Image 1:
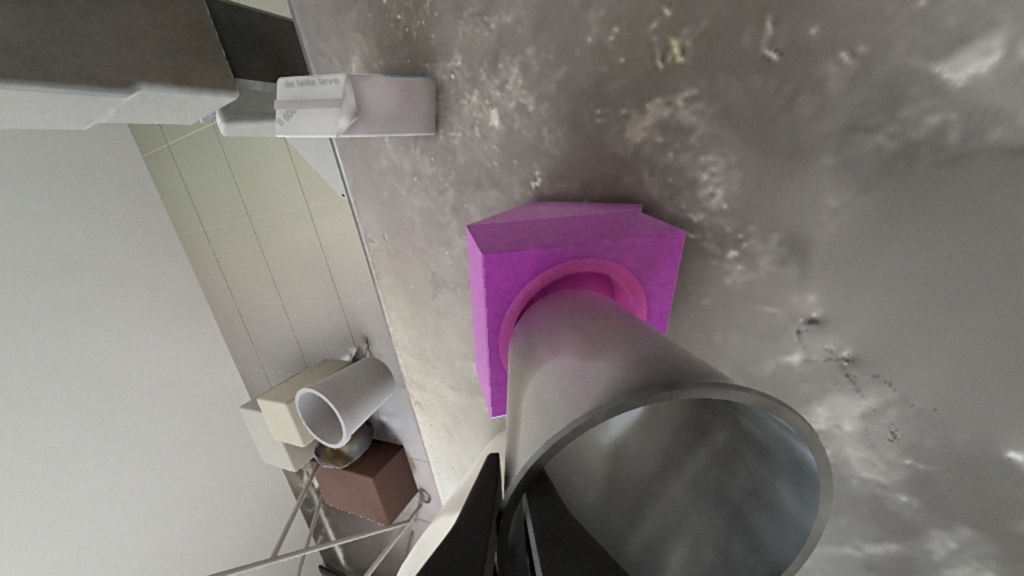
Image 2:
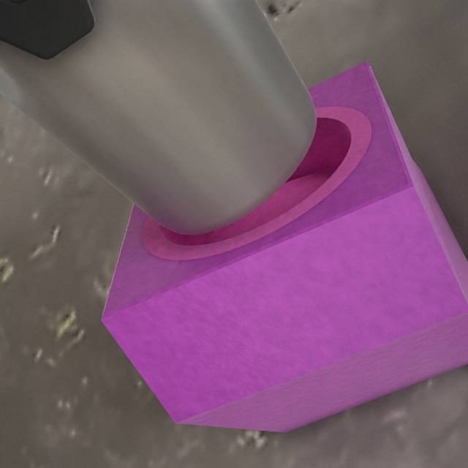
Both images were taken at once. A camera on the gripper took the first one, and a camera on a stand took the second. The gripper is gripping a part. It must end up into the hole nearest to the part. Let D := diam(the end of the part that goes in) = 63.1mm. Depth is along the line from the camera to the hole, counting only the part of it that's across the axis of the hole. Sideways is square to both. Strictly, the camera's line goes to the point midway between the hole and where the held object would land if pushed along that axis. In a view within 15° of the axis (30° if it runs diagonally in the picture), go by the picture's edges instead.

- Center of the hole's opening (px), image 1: (576, 332)
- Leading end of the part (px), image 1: (569, 345)
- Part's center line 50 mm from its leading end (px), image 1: (603, 409)
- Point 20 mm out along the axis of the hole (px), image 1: (593, 355)
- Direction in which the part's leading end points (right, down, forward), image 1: [-0.09, -0.31, 0.95]
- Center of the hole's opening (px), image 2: (252, 177)
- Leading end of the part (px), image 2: (237, 163)
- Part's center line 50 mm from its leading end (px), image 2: (133, 40)
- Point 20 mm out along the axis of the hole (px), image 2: (223, 125)
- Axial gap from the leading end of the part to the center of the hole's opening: 9.6 mm
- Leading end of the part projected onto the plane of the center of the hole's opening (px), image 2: (251, 188)
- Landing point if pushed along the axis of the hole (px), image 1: (562, 334)

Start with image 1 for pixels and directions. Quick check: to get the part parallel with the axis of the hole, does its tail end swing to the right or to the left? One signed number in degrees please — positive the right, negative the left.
4

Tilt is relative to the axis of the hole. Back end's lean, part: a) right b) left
b

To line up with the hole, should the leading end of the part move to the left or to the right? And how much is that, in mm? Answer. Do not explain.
Right, 6.1 mm

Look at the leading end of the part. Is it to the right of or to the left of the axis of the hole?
Left

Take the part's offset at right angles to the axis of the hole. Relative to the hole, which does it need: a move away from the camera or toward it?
away

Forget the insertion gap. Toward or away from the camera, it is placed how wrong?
Too much toward the camera

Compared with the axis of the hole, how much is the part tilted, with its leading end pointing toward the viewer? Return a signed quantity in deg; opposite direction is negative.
-12

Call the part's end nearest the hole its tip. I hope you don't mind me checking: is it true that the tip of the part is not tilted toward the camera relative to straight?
Yes
